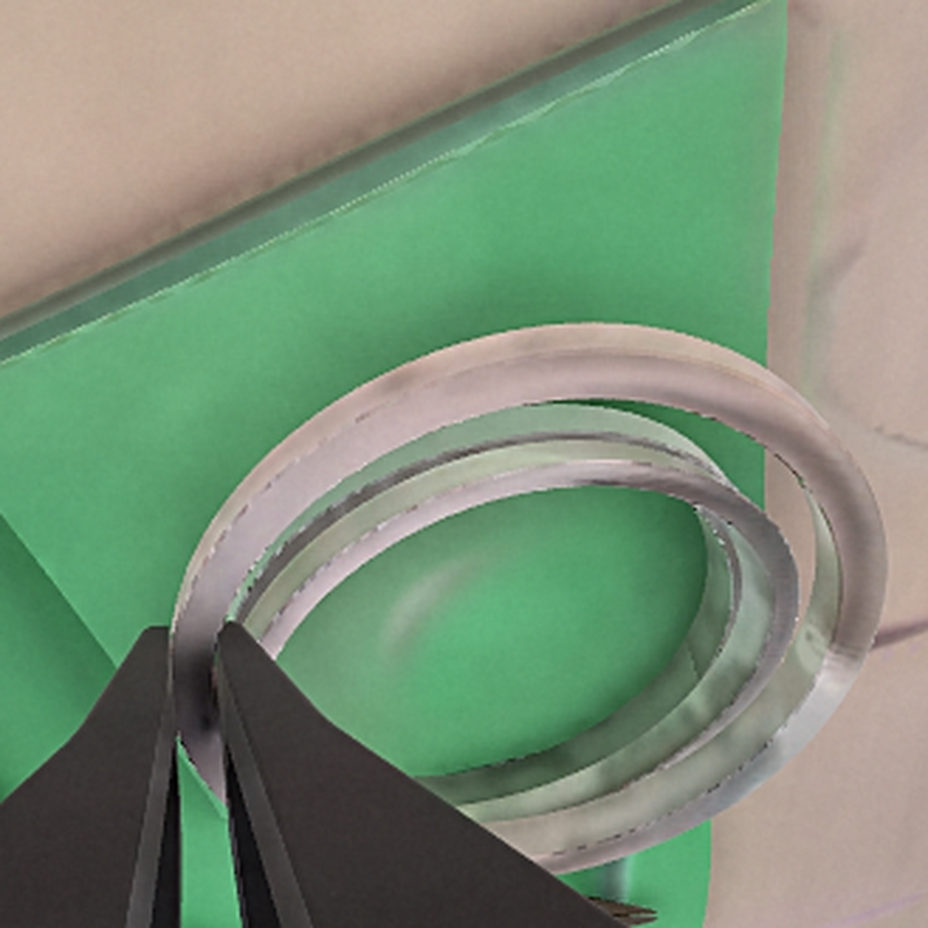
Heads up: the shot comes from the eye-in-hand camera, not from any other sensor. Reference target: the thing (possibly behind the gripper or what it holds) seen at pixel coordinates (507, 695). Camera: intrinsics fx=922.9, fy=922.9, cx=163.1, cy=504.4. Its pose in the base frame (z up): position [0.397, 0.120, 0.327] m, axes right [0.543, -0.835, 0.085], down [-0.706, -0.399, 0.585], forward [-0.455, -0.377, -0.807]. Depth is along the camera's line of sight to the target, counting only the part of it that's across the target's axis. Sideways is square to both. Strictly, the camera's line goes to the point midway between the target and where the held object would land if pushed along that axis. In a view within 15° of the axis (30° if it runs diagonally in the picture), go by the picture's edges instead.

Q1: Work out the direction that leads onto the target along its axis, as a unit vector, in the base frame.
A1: [0.00, 0.00, -1.00]
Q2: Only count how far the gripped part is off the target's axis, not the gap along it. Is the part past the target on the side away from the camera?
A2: No
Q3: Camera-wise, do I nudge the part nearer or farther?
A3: farther
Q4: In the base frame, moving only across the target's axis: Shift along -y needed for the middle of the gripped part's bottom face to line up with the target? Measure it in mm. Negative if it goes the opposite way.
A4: 19
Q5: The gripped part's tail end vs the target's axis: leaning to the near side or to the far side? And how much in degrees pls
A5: near side, 3°
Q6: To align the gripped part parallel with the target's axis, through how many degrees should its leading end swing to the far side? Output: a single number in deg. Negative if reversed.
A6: -3
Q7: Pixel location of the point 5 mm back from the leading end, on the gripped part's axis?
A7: x=523, y=668
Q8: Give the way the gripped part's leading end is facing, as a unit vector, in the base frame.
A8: [-0.01, -0.06, -1.00]
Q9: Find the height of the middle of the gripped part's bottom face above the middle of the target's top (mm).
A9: 9 mm
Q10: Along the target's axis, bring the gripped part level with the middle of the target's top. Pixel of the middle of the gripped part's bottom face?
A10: x=482, y=592
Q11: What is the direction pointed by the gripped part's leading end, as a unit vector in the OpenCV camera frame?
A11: [-0.04, -0.55, 0.83]
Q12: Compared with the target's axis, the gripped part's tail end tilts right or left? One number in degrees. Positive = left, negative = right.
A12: 1
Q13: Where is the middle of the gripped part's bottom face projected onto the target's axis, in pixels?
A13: x=533, y=745
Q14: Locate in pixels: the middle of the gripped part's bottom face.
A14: x=509, y=641
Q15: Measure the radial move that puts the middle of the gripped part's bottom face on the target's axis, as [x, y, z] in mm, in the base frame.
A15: [-13.4, -18.7, 0.0]
